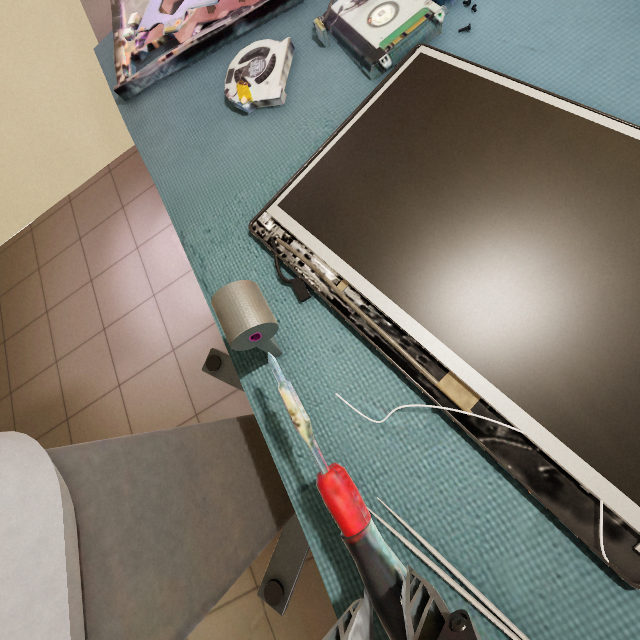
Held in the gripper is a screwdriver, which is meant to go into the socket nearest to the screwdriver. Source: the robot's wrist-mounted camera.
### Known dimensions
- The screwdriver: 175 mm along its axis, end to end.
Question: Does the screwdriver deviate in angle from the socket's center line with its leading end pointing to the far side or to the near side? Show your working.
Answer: If it were straight, the screwdriver would be seen about 71° from end-on
It's seen about 77° from end-on
Its rear end leans 77 - 71 = 6° to the far side, so its leading end points to the near side
Final answer: Near side
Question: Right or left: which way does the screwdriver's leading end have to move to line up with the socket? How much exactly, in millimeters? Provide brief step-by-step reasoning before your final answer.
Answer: Leading end at x=267, y=352, socket at x=255, y=337
Gap along the axis ≈ 10.7 mm
Pushed straight in, it lands at x=260, y=337
Its miss has a component of 4.1 px right
Scale that way ≈ 1.7 px/mm
Offset = 4.1 / 1.7 = 2.4 mm
Final answer: 2.4 mm left
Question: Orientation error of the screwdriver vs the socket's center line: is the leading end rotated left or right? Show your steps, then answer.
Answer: Leading end at x=267, y=352
50 mm back along its center line: x=311, y=428
If it were straight, that would be at x=306, y=431
The difference has a component of 5.7 px right
At about 1.87 px/mm, that's 5.7 / 1.87 = 3.0 mm
Its rear end leans asin(3.0 / 50) = 3° that way, so its leading end points left
Final answer: Left
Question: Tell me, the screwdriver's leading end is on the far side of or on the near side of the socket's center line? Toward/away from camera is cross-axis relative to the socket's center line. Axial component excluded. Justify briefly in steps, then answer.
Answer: Leading end at x=267, y=352, socket at x=255, y=337
Gap along the axis ≈ 10.7 mm
Pushed straight in, it lands at x=260, y=337
Its miss has a component of 2.4 px to the far side
Scale that way ≈ 0.63 px/mm
Offset = 2.4 / 0.63 = 3.8 mm
Final answer: Far side
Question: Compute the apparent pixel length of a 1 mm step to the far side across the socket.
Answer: 0.6
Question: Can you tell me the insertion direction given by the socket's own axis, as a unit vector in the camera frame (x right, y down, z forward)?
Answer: [-0.48, -0.81, 0.34]
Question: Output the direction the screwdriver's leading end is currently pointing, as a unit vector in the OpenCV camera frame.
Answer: [-0.53, -0.82, 0.22]
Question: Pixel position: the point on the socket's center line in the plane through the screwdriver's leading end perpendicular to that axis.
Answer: x=263, y=352
